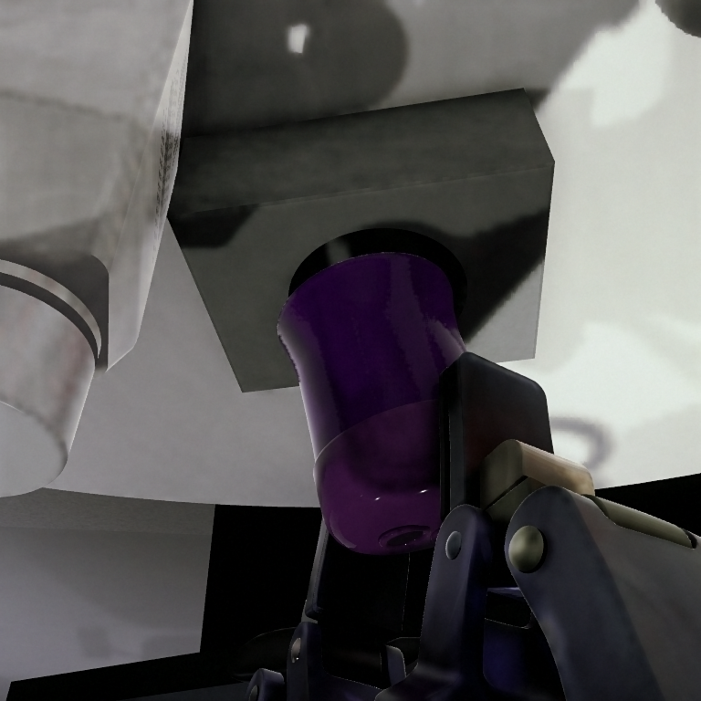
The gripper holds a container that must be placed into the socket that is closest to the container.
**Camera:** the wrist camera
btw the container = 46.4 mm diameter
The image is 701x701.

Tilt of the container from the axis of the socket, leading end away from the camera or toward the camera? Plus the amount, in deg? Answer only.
toward, 8.8°

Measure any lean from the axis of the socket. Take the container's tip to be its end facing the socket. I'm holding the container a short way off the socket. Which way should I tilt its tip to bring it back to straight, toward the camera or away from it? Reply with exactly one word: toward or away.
away

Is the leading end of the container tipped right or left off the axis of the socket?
left

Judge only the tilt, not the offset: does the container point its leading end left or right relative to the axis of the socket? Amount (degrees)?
left, 10.9°

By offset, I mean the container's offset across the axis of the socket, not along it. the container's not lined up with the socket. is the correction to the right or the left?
to the right

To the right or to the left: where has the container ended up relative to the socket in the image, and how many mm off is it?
To the left, 4.0 mm

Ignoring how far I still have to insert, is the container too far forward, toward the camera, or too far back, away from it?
It's too far forward.

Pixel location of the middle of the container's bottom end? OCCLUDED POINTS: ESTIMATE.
[364, 311]

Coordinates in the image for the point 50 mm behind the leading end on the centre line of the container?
[420, 487]

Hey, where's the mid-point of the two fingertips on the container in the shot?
[424, 425]

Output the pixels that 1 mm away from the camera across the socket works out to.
2.6

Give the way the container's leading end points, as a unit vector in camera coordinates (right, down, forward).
[-0.24, -0.81, 0.54]

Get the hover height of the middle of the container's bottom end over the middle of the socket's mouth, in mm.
9.4 mm

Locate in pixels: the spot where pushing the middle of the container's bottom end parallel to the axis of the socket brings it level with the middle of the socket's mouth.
[362, 286]

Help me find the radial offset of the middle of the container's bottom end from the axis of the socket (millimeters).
6.6 mm
